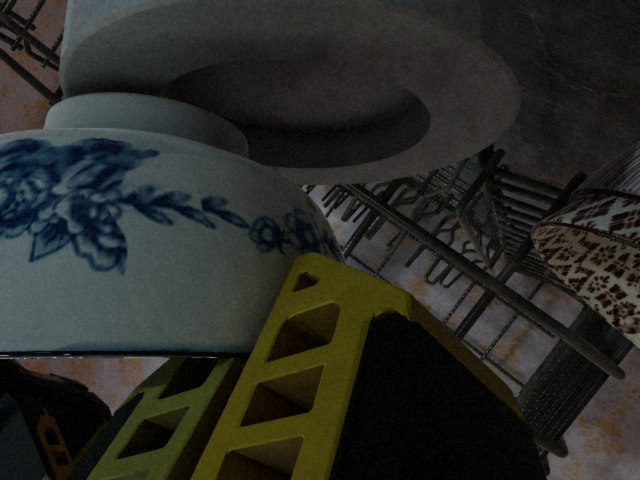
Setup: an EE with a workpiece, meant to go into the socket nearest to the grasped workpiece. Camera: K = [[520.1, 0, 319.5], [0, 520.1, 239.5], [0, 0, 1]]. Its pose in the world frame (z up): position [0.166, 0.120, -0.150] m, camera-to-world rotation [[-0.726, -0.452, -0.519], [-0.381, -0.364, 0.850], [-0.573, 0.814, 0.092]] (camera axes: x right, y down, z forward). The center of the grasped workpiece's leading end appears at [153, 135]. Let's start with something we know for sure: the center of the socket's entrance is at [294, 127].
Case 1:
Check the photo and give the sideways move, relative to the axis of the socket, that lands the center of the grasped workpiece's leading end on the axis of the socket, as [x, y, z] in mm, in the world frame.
[-26.6, -14.9, -20.1]
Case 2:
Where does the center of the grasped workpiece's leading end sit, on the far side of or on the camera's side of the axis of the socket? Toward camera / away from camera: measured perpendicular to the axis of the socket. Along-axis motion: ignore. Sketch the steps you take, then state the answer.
Leading end at [153, 135], socket at [294, 127]
Gap along the axis ≈ 3.1 mm
Pushed straight in, it lands at [154, 123]
Its miss has a component of 11.4 px away from the camera
Scale that way ≈ 1.44 px/mm
Offset = 11.4 / 1.44 = 7.9 mm
Final answer: far side
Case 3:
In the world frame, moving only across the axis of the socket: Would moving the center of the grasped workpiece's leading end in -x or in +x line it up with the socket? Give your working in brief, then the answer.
Move right ≈ 35.6 mm, along [-0.84, -0.23, -0.49]
Move away from the camera ≈ -7.9 mm, along [-0.43, 0.84, 0.34]
x: 35.6 × -0.84 + -7.9 × -0.43 = -26.5 mm
Final answer: -x
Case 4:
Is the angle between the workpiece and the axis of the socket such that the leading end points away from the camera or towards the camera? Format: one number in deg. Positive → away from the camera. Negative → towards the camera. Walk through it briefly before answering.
If it were straight, the workpiece would be seen about 70° from end-on
It's seen about 69° from end-on
Its rear end leans 70 - 69 = 1° towards the camera, so its leading end points away from the camera
Final answer: 1
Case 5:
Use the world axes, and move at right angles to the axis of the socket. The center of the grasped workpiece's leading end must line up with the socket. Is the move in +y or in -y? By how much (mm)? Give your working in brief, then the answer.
Move right ≈ 35.6 mm, along [-0.84, -0.23, -0.49]
Move away from the camera ≈ -7.9 mm, along [-0.43, 0.84, 0.34]
y: 35.6 × -0.23 + -7.9 × 0.84 = -14.8 mm
Final answer: -y, 14.8 mm
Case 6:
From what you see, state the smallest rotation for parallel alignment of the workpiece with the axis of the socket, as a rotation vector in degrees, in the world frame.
[-1, -1, -1]
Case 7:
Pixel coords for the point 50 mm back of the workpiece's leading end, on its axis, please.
[133, 330]
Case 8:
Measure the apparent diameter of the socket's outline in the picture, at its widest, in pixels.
277 px
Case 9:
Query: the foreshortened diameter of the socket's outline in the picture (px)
108 px
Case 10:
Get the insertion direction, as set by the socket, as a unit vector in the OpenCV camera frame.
[0.03, -0.98, 0.17]
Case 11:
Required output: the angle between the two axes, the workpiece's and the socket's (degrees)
1°
